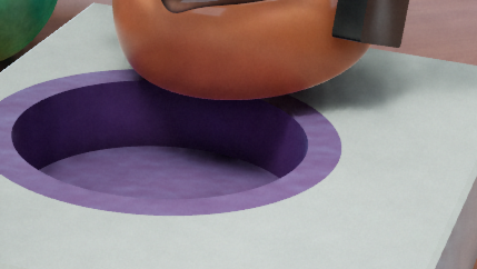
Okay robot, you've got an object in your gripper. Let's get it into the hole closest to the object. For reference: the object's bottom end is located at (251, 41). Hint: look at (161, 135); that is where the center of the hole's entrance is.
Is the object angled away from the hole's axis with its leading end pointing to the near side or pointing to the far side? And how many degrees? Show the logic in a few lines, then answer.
If it were straight, the object would be seen about 70° from end-on
It's seen about 63° from end-on
Its rear end leans 70 - 63 = 7° to the near side, so its leading end points to the far side
So: far side, 7 degrees
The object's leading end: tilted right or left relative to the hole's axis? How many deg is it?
right, 9 degrees
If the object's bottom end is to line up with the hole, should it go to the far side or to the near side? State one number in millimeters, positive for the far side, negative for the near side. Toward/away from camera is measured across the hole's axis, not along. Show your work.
Leading end at (251, 41), hole at (161, 135)
Gap along the axis ≈ 7.6 mm
Pushed straight in, it lands at (249, 71)
Its miss has a component of 67.5 px to the far side
Scale that way ≈ 1.71 px/mm
Offset = 67.5 / 1.71 = 39.5 mm
So: -39.5
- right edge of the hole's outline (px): (308, 142)
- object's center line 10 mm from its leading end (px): (247, 2)
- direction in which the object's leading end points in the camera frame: [0.06, 0.83, 0.55]
